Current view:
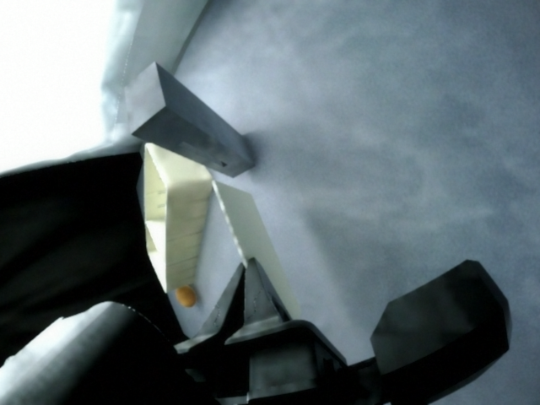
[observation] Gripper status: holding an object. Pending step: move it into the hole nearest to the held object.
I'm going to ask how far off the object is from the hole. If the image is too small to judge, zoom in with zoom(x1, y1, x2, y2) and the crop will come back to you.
zoom(80, 110, 350, 380)
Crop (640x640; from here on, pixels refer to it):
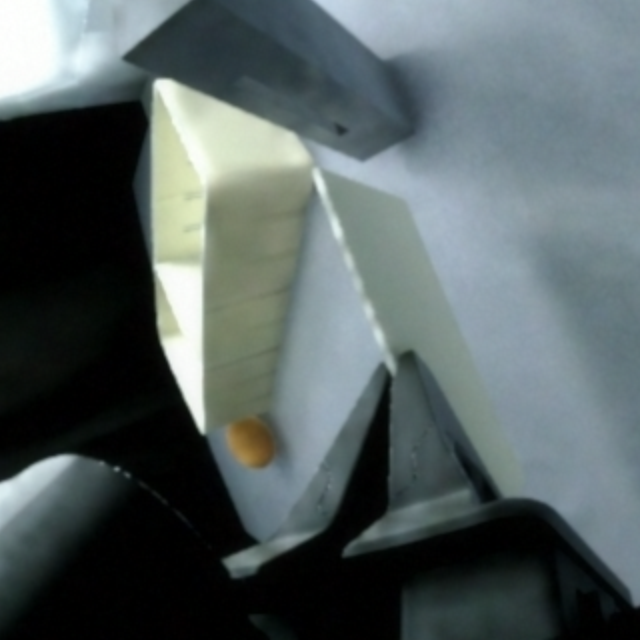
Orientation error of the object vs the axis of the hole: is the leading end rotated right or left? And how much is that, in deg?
Right, 1°
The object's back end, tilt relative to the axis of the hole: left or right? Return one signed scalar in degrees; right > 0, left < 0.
-1
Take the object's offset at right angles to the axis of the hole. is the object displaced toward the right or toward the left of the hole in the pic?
toward the right
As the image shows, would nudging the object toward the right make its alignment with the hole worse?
Yes
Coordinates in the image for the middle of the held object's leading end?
(365, 186)
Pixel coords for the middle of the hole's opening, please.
(299, 110)
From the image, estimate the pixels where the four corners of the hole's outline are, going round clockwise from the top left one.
(231, 84), (244, 75), (350, 130), (339, 136)
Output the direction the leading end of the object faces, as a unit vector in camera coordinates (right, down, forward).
[-0.39, -0.90, 0.20]
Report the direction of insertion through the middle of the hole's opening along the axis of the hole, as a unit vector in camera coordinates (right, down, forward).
[-0.40, -0.89, 0.20]
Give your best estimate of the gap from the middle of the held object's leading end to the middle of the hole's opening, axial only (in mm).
33.7 mm
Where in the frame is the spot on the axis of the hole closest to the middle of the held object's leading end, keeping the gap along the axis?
(332, 199)
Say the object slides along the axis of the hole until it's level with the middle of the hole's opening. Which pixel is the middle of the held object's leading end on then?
(330, 98)
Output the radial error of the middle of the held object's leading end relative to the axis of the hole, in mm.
11.2 mm
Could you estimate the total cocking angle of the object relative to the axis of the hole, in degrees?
1°
